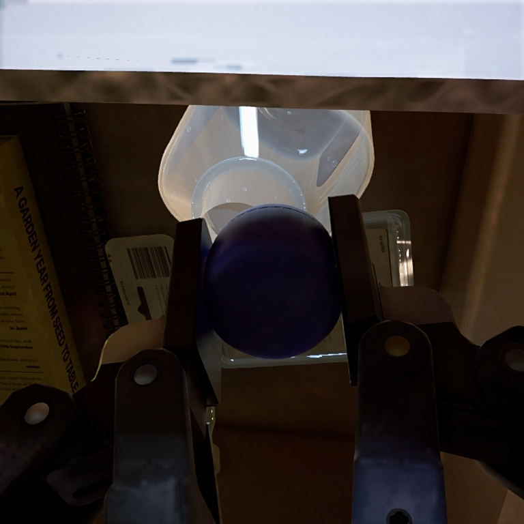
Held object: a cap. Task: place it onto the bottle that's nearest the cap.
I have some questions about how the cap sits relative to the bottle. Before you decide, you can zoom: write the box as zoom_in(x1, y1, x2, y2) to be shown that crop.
zoom_in(140, 80, 420, 360)
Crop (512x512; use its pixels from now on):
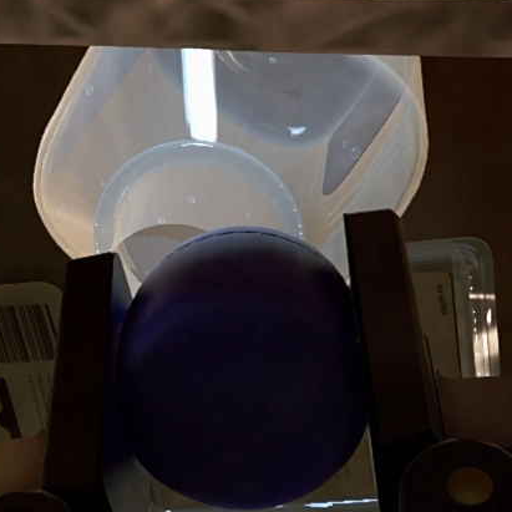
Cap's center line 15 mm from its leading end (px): x=242, y=381
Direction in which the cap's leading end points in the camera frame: [0.04, -0.40, 0.92]
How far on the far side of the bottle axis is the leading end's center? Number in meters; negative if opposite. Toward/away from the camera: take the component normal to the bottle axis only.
-0.005
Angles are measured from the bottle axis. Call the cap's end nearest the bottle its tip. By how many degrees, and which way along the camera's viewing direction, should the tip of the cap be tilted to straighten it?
7° toward the camera
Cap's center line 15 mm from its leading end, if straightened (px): x=230, y=392
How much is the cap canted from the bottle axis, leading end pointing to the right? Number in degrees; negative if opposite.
-4
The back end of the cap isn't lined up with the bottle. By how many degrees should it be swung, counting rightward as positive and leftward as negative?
-4°
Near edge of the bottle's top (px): x=198, y=227
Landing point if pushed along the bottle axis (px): x=254, y=290
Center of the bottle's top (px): x=178, y=299
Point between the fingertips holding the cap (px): x=239, y=287
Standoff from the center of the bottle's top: 0.011 m
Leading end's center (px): x=245, y=330
